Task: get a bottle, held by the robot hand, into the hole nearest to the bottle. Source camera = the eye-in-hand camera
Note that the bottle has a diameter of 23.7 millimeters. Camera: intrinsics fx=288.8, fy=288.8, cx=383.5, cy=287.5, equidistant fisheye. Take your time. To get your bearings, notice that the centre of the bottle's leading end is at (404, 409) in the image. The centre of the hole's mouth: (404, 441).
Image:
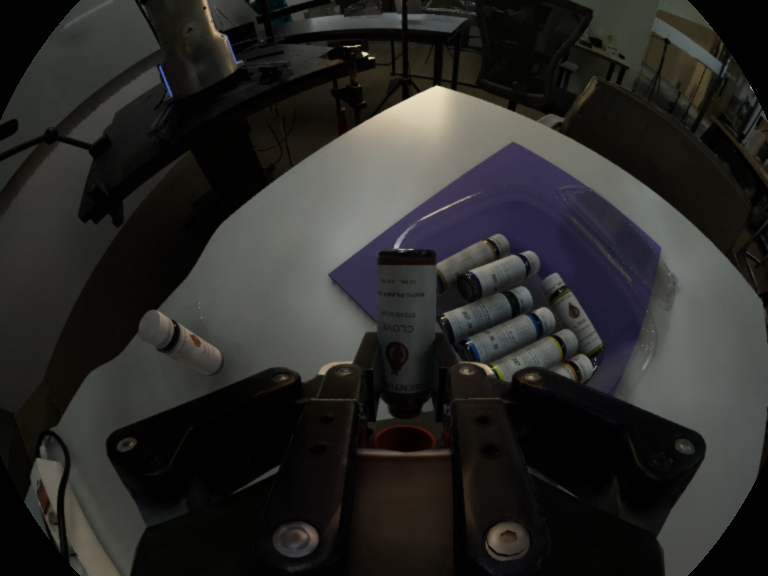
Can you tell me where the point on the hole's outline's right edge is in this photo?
(432, 441)
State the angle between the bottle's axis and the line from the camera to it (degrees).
60
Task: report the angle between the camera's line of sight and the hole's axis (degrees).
54
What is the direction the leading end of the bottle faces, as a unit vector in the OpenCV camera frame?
[0.00, 0.99, 0.10]
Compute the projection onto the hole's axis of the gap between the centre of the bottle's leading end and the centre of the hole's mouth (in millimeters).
12.3
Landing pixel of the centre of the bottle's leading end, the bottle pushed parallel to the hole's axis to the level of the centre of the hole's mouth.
(403, 432)
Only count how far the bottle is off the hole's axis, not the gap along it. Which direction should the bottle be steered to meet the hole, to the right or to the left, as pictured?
It should be steered to the right.
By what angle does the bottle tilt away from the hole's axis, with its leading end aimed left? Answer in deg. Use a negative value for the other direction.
-1
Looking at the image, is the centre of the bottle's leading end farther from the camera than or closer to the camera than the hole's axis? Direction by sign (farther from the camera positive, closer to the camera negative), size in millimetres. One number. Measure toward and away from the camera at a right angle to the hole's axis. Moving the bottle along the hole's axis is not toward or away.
7.4
